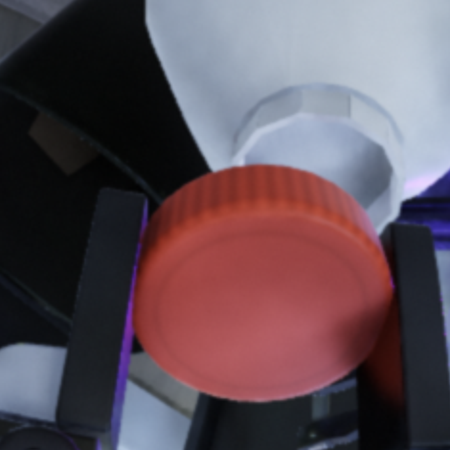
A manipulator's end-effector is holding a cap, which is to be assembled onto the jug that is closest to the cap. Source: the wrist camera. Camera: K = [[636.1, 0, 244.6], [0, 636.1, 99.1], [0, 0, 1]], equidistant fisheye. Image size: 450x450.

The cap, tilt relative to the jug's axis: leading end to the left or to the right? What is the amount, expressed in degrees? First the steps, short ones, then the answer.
Leading end at (258, 266)
10 mm back along its center line: (261, 306)
If it were straight, that would be at (250, 311)
The difference has a component of 9.9 px to the right
At about 6.61 px/mm, that's 9.9 / 6.61 = 1.5 mm
Its tail end leans asin(1.5 / 10) = 9° that way, so its leading end points to the left
So: Left, 9°
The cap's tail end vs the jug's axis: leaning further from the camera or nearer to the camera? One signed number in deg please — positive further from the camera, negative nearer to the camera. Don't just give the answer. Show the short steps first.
If it were straight, the cap would be seen about 44° from end-on
It's seen about 37° from end-on
Its tail end leans 44 - 37 = 7° nearer to the camera, so its leading end points further from the camera
So: -7
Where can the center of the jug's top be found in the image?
(316, 190)
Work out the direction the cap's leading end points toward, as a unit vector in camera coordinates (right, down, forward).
[-0.02, -0.37, 0.93]
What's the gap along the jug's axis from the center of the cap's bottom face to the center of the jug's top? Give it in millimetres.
22.7 mm
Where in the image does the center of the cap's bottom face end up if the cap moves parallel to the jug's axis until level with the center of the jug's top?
(273, 186)
